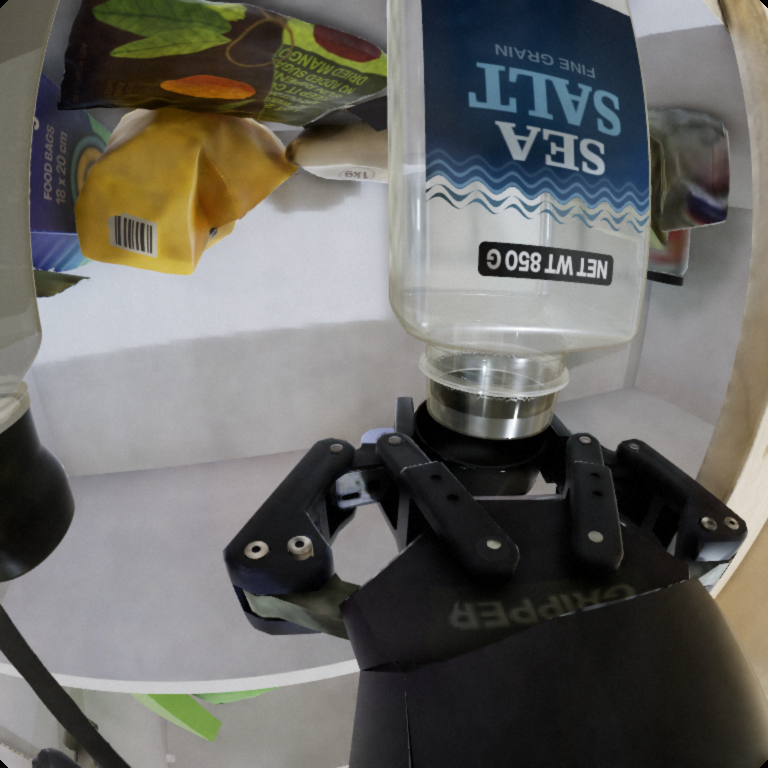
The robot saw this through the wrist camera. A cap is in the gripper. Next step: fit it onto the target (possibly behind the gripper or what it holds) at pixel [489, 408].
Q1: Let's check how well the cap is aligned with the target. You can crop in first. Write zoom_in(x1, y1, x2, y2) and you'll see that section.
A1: zoom_in(360, 330, 640, 610)
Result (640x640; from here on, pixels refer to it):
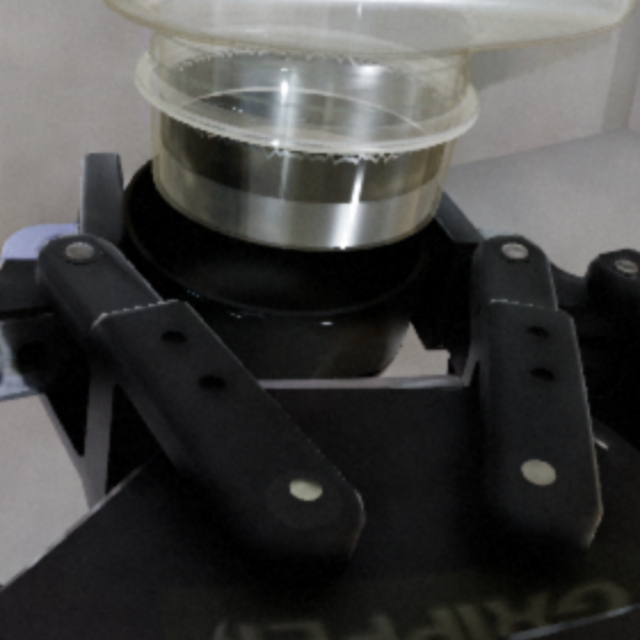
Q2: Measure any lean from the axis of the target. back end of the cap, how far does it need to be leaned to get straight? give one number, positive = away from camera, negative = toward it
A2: -7°
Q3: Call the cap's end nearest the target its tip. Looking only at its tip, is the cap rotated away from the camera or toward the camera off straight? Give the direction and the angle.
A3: Toward the camera, 7°
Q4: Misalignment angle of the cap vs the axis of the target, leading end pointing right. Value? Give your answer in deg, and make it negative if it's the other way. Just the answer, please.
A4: 2
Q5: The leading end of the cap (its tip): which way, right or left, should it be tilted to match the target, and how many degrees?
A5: Left, 2°
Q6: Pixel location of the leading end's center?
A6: (278, 211)
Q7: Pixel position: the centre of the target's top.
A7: (296, 178)
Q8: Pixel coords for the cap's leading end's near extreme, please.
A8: (261, 315)
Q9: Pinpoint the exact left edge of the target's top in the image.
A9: (153, 161)
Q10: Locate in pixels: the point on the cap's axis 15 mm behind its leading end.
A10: (265, 280)
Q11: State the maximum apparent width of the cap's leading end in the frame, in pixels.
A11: 316
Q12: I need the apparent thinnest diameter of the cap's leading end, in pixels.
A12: 180
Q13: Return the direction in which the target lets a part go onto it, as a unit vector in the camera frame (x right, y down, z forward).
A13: [-0.01, -0.93, -0.37]
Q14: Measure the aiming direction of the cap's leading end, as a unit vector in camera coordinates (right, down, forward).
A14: [0.00, -0.88, -0.48]
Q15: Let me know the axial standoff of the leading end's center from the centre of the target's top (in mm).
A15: 7
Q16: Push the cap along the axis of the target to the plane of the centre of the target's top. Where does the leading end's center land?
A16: (282, 176)
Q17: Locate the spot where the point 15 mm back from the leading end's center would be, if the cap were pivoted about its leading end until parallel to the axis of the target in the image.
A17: (268, 285)
